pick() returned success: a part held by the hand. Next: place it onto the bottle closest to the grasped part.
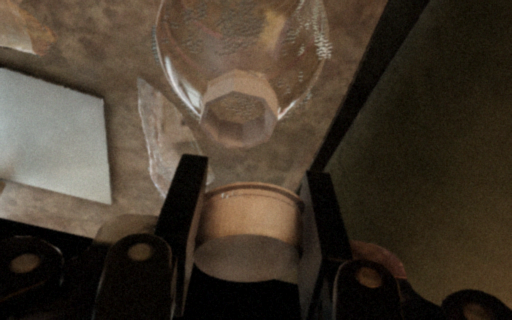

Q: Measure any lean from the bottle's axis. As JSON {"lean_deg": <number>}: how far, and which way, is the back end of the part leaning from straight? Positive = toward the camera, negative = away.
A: {"lean_deg": -5.0}

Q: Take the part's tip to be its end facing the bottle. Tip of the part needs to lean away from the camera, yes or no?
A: Yes

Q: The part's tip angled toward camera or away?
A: toward

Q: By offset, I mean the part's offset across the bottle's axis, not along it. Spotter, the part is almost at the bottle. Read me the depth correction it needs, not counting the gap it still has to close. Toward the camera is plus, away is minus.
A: +4 mm

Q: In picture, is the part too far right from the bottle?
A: Yes

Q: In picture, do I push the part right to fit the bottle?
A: No

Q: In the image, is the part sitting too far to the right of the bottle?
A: Yes
